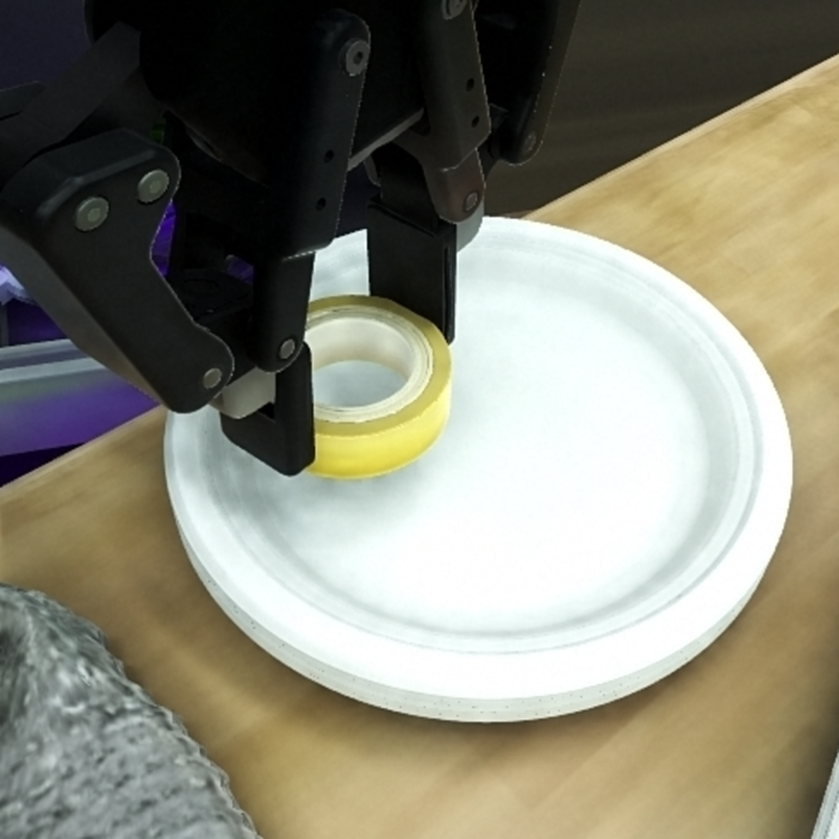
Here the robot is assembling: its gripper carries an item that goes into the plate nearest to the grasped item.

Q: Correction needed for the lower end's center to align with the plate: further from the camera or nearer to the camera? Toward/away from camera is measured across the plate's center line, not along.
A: further
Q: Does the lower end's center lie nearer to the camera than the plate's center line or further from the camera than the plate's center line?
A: nearer
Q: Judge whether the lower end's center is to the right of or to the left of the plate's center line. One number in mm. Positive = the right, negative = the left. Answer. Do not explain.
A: -32.2
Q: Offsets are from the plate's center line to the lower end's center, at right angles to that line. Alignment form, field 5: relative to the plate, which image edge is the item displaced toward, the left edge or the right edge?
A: Left edge
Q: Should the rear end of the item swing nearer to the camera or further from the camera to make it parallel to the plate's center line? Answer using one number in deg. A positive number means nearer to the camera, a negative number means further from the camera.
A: +0.5
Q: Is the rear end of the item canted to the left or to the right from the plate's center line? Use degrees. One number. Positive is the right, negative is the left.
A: -0.6
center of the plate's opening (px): (487, 403)
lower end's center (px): (353, 404)
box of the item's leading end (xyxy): [254, 337, 449, 480]
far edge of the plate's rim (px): (483, 226)
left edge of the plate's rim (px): (201, 396)
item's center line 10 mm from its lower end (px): (351, 374)
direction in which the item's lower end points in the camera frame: [-0.09, 0.72, 0.69]
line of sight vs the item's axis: 42.5 deg
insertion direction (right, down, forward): [-0.10, 0.71, 0.70]
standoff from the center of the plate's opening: 9.2 mm
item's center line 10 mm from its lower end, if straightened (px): (352, 374)
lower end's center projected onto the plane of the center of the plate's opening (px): (354, 430)
